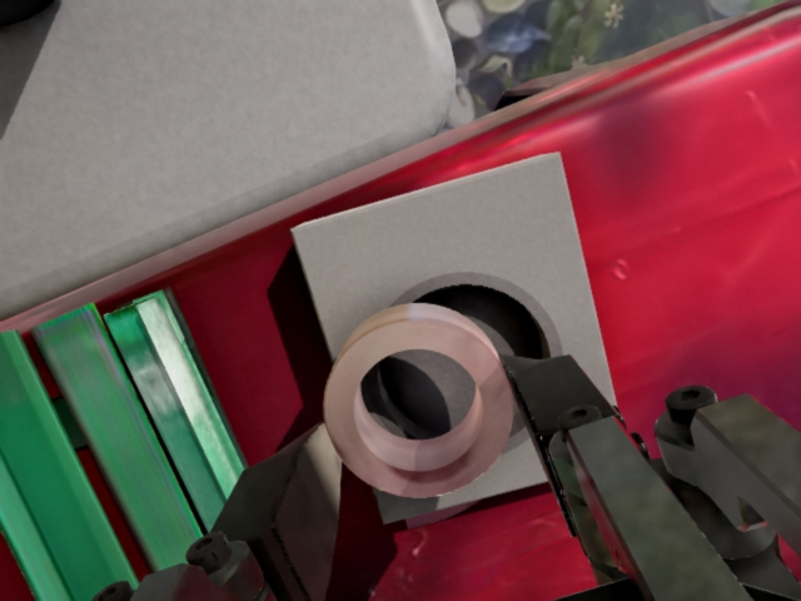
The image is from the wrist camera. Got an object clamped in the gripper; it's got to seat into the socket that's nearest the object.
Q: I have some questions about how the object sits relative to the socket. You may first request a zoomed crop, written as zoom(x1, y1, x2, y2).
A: zoom(160, 141, 620, 601)
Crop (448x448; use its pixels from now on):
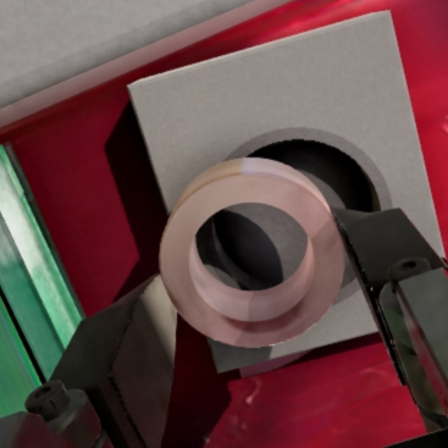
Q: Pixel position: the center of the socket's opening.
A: (296, 223)
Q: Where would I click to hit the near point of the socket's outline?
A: (279, 141)
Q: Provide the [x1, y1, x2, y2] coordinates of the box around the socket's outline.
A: [212, 139, 381, 302]
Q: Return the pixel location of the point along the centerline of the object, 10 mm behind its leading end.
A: (251, 252)
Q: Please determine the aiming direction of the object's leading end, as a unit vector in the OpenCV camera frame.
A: [0.03, -0.20, 0.98]
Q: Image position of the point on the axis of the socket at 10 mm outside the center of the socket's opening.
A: (300, 235)
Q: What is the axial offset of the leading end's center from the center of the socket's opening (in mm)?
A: 10
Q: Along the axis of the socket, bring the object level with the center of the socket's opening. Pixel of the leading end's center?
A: (250, 226)
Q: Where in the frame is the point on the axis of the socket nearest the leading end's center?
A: (300, 234)
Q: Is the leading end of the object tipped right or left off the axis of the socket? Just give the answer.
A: right
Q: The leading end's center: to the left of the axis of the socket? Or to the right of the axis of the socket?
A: left
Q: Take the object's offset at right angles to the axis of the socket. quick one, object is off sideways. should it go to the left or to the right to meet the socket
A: to the right
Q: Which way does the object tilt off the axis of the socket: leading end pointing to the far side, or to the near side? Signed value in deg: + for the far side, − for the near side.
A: 1
